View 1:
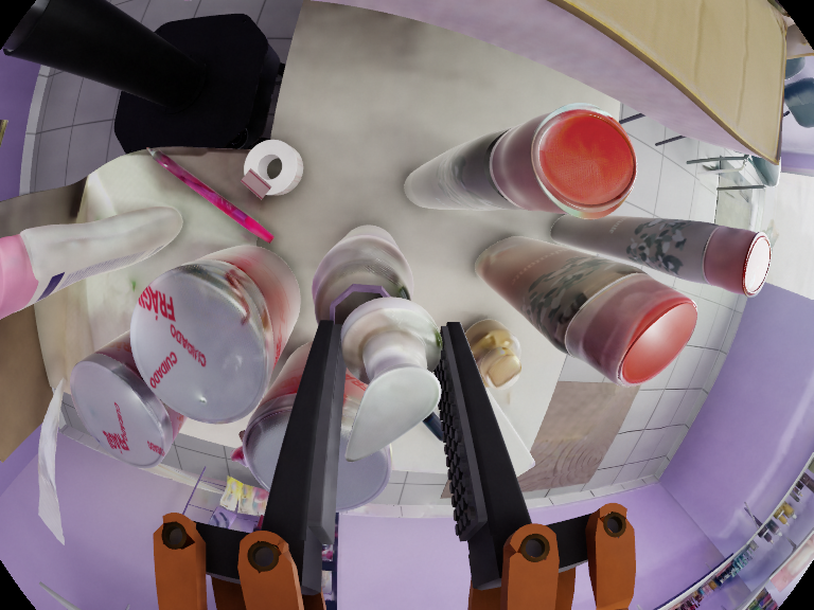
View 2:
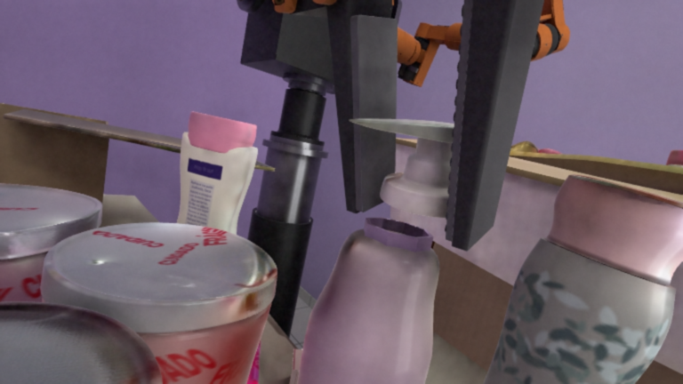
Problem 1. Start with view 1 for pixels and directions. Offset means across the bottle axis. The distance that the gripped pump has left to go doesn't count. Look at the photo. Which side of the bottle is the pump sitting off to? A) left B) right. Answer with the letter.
B
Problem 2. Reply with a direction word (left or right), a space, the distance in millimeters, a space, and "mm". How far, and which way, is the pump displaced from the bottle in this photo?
right 7.9 mm
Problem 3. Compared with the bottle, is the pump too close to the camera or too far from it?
Too far
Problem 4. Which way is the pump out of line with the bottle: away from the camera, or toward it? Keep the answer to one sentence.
It is out of line away from the camera.
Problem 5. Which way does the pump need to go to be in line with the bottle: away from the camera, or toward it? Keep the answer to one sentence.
It needs to go toward the camera.
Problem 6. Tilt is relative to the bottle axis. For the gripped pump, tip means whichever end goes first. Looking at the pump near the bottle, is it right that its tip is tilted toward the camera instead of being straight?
Yes
